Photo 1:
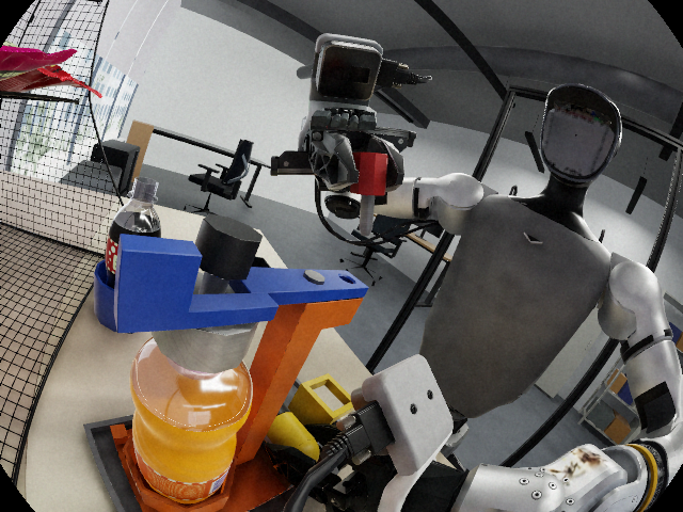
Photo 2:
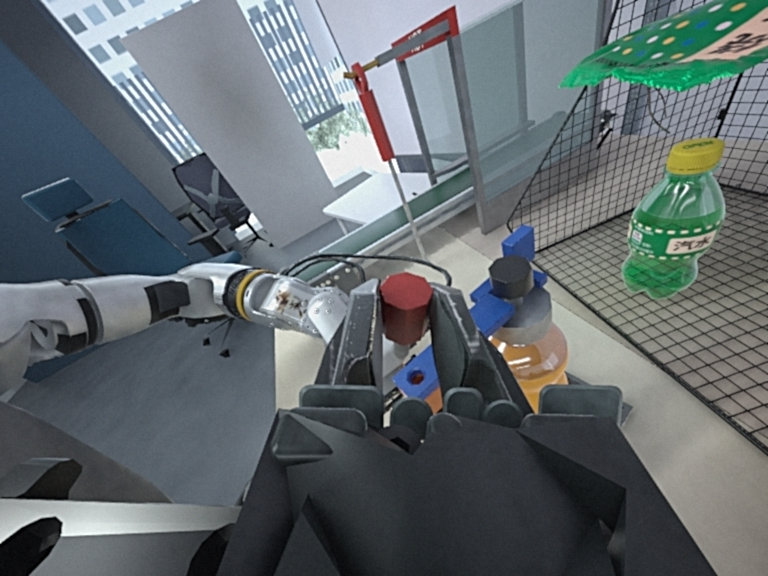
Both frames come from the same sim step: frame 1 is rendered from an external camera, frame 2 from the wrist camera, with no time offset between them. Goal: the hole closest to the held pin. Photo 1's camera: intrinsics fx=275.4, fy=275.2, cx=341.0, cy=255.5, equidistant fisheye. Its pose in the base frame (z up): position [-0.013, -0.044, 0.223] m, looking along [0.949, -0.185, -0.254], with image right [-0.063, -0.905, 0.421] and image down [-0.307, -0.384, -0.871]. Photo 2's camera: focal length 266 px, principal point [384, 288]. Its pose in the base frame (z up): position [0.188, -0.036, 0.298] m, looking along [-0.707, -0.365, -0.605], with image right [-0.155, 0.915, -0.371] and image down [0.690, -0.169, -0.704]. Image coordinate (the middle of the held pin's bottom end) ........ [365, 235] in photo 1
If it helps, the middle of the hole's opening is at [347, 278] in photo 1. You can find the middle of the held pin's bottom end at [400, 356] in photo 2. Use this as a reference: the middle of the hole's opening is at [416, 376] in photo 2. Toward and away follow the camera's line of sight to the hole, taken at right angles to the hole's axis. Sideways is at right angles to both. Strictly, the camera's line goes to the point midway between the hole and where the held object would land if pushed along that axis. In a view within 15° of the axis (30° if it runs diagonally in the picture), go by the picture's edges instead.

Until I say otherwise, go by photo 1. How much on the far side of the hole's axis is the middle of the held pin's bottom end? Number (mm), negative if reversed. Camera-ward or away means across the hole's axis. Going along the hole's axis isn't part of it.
+3.3
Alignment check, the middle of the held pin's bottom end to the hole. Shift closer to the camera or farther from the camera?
Closer
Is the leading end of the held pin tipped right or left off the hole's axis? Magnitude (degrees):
Right, 22°
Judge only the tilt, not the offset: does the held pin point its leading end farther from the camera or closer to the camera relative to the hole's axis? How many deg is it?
Farther, 5°
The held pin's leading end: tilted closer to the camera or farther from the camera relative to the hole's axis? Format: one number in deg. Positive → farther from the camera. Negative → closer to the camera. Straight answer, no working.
+5
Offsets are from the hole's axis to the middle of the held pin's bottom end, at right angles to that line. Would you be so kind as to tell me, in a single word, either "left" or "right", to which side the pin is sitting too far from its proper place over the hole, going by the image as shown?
left
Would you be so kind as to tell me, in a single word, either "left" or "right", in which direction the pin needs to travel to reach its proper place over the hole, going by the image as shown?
right
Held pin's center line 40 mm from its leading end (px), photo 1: [370, 157]
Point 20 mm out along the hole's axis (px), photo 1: [363, 245]
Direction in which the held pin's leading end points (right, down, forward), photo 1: [-0.05, 0.95, 0.30]
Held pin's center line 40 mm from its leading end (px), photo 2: [406, 293]
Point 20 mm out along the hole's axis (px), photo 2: [403, 354]
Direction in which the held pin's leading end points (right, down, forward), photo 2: [0.00, 0.71, 0.70]
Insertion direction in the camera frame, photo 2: [0.37, 0.70, 0.61]
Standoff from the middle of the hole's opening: 24.4 mm
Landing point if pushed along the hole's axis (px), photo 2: [417, 382]
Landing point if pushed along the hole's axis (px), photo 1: [345, 275]
